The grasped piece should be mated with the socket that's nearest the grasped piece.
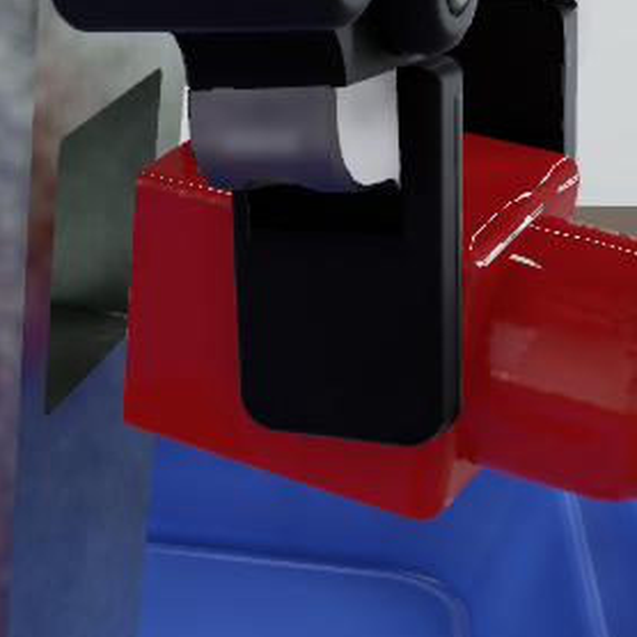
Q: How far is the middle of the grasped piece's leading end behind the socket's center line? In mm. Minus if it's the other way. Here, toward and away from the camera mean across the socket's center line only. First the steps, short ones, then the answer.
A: Leading end at (196, 254), socket at (104, 238)
Gap along the axis ≈ 11.4 mm
Pushed straight in, it lands at (103, 237)
Its miss has a component of 1.3 px toward the viewer
Scale that way ≈ 2.65 px/mm
Offset = 1.3 / 2.65 = 0.5 mm
So: -0.5
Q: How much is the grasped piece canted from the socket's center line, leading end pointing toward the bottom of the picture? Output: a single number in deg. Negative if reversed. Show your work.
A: Leading end at (196, 254)
30 mm back along its center line: (442, 322)
If it were straight, that would be at (456, 302)
The difference has a component of 22.2 px toward the bottom of the picture
At about 9.26 px/mm, that's 22.2 / 9.26 = 2.4 mm
Its back end leans asin(2.4 / 30) = 5° that way, so its leading end points toward the top of the picture
So: -5
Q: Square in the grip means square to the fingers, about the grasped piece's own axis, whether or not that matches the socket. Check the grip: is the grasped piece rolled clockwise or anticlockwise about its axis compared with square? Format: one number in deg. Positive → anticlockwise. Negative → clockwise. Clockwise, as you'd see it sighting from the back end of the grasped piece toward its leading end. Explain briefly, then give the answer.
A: Across its leading end, its midline runs from (186, 373) to (205, 126)
Square in the fingers, that would run from (180, 378) to (212, 122)
So it's rolled about 6° anticlockwise
So: +6
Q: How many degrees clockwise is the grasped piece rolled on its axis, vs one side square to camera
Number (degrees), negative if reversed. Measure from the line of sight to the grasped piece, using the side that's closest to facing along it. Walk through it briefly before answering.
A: Across its leading end, its midline runs from (186, 373) to (205, 126)
Square to the camera, that would run from (157, 384) to (235, 121)
So it's rolled about 27° anticlockwise
So: -27
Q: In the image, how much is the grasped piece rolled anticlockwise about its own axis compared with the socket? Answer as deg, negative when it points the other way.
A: +4
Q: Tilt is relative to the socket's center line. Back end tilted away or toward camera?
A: toward
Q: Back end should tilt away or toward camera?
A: away
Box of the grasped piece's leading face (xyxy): [120, 85, 270, 427]
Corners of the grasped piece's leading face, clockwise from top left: (134, 171), (270, 85), (247, 324), (120, 427)
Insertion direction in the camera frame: [-0.90, -0.22, 0.38]
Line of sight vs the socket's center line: 72°
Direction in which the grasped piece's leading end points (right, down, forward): [-0.81, -0.30, 0.50]
